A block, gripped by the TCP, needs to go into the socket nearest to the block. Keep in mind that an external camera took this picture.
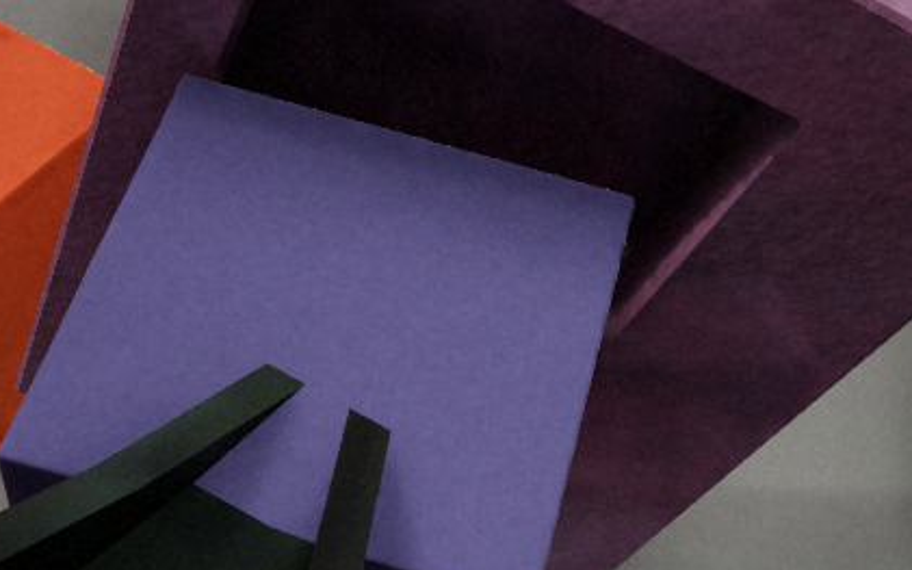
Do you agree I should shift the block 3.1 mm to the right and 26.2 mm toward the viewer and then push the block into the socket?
No. Twist the block 14 degrees clockwise, as seen from its rear end. Then make that move, and slide it straight in.

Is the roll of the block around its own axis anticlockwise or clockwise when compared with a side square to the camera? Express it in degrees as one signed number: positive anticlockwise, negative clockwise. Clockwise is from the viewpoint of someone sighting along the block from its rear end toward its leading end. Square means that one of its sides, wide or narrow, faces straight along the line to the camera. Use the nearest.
7

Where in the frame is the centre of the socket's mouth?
(458, 162)

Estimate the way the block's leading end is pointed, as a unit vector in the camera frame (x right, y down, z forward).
[0.22, -0.80, 0.56]

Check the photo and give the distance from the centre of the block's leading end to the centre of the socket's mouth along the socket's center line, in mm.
1.1 mm

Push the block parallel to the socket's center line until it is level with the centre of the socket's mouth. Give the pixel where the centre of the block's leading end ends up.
(393, 270)

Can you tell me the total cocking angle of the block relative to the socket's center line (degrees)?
1 degree

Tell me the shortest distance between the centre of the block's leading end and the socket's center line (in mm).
26.3 mm
